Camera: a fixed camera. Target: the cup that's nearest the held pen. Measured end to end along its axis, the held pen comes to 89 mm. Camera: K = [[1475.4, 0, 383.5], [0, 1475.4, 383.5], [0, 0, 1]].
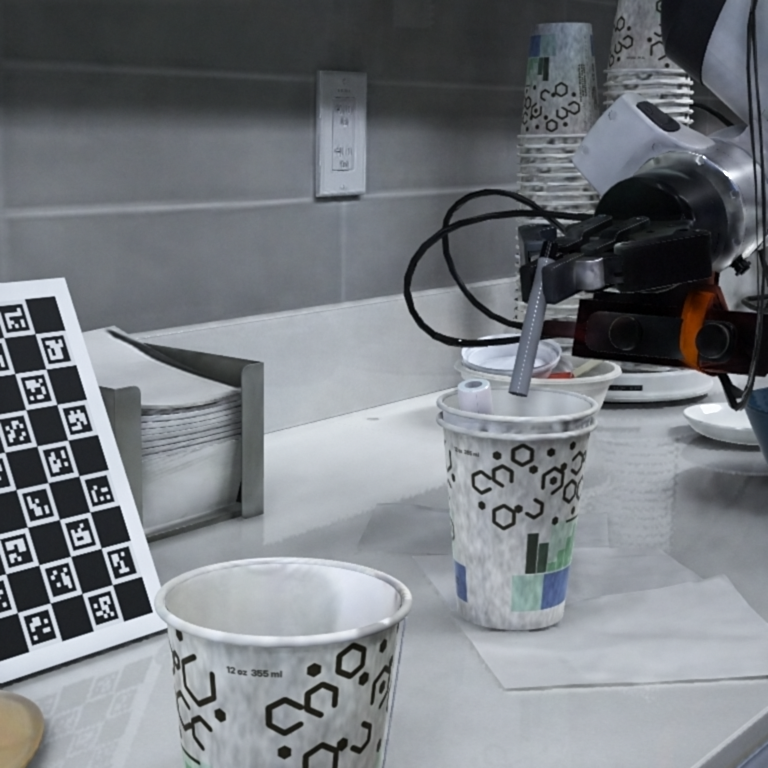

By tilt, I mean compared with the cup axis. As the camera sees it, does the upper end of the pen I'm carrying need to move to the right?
No
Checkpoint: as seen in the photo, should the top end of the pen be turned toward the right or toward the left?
left
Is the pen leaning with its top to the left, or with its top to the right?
Top to the right
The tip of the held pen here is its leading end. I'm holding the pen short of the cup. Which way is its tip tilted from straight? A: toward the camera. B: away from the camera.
A
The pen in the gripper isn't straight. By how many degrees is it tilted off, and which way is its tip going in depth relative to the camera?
21°, tip toward the camera
